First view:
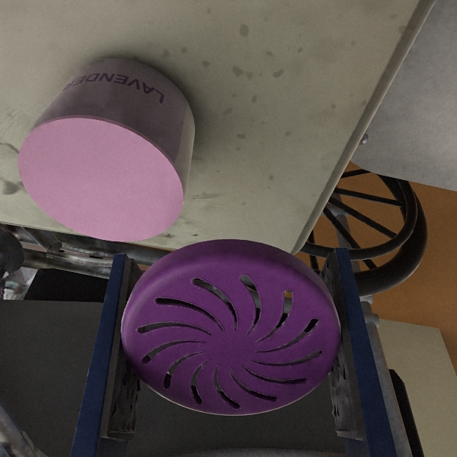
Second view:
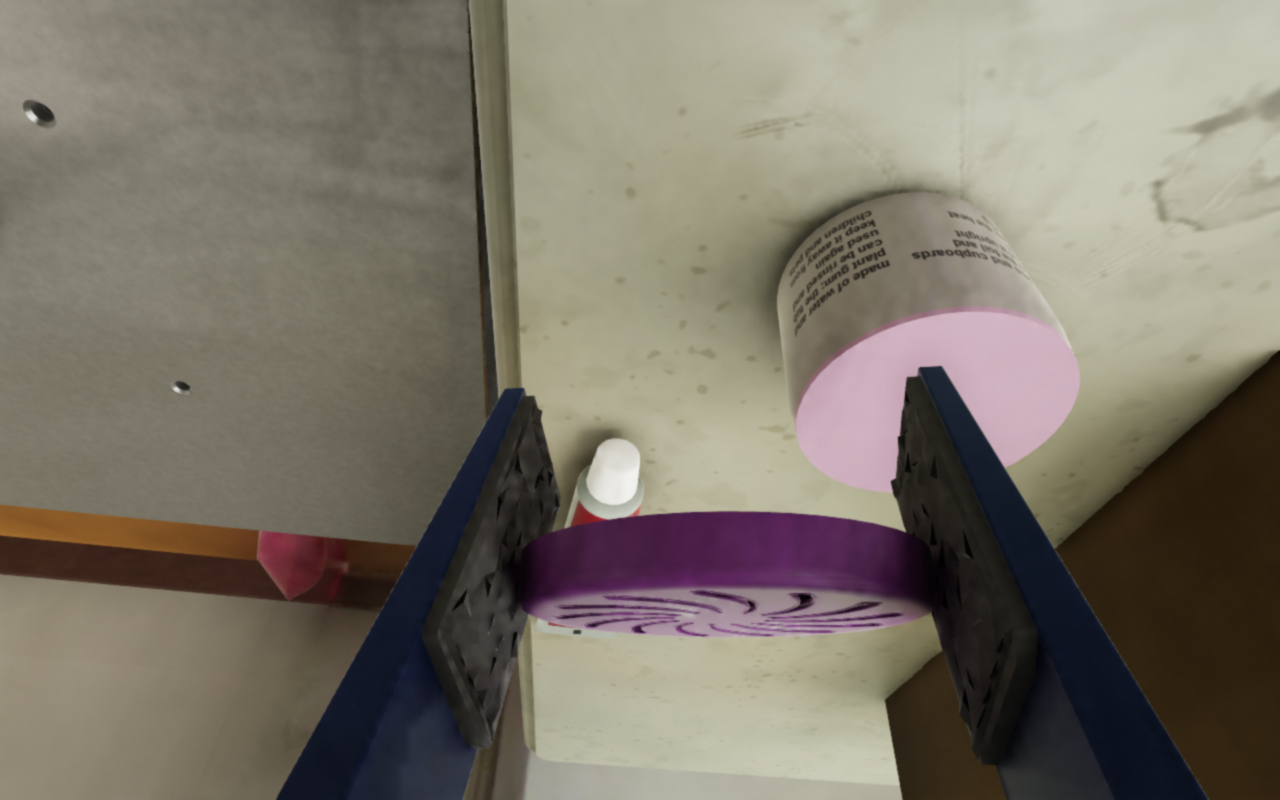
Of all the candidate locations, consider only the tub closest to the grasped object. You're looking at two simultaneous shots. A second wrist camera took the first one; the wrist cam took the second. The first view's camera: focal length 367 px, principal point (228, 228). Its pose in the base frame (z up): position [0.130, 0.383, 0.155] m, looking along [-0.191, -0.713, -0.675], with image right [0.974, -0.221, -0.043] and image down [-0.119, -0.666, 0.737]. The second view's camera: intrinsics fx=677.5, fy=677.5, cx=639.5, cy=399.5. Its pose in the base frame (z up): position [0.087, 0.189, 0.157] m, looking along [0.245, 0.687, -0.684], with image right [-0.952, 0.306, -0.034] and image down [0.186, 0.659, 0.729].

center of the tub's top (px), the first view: (103, 189)
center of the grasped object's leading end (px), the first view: (230, 328)
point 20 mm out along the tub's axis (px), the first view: (86, 231)
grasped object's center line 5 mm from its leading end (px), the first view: (230, 340)
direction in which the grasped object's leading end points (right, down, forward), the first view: [0.03, -0.49, 0.87]
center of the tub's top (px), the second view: (931, 415)
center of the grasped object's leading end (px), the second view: (719, 564)
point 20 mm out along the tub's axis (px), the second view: (958, 492)
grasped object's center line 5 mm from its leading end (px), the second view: (720, 596)
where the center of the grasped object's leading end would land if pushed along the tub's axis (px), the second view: (709, 372)
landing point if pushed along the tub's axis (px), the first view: (235, 223)
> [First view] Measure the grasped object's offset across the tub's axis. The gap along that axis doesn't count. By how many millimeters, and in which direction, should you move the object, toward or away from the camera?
2.7 mm toward the camera
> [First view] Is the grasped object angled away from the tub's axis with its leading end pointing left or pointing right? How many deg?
right, 4°
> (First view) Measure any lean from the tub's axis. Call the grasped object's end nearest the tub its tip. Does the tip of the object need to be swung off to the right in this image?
No.
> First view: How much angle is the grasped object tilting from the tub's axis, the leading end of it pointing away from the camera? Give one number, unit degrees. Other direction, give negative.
18
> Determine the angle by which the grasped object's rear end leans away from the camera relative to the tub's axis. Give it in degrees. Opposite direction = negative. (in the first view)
-18
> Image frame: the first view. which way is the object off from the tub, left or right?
right
